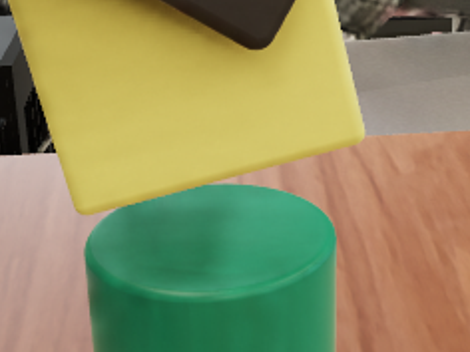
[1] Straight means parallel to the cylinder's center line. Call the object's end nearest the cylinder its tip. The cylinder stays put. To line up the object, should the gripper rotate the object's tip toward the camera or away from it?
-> Rotate the tip 9° away from the camera.

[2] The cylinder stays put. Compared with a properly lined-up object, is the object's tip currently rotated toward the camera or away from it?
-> The tip is rotated 9° toward the camera.

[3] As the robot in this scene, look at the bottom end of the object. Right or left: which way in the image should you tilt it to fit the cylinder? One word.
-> left

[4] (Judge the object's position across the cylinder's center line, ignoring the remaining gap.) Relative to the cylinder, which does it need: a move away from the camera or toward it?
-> away

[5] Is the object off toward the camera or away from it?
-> toward

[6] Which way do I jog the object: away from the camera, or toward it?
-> away

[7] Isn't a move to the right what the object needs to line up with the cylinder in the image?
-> No

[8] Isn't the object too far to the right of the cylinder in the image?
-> Yes
